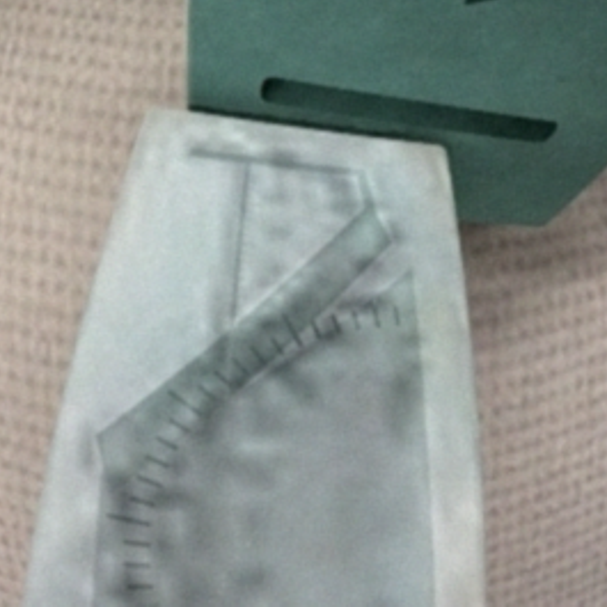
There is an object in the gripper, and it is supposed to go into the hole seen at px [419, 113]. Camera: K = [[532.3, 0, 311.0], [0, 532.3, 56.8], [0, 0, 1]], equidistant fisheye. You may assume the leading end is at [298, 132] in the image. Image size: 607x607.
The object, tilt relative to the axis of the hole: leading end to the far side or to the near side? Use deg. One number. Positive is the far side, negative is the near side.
6

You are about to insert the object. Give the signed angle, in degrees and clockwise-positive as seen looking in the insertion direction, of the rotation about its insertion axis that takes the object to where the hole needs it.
+2°

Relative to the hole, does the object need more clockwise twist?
Yes.

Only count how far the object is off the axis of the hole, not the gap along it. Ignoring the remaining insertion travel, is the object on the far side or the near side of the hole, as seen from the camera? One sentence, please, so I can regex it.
It is on the far side.

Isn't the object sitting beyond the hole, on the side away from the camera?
Yes

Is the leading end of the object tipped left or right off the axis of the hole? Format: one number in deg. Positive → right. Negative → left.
-1

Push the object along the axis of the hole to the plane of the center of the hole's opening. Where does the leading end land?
[299, 118]

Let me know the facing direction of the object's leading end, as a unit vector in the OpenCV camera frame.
[0.06, -0.64, 0.77]

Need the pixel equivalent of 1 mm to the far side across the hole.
2.4

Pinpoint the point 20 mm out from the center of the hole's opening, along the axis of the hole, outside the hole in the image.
[424, 180]

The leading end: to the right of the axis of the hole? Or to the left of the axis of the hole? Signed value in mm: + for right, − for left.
-31.2

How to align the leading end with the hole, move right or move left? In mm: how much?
31.2 mm right

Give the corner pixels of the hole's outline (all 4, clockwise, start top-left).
[263, 75], [562, 122], [544, 143], [259, 101]
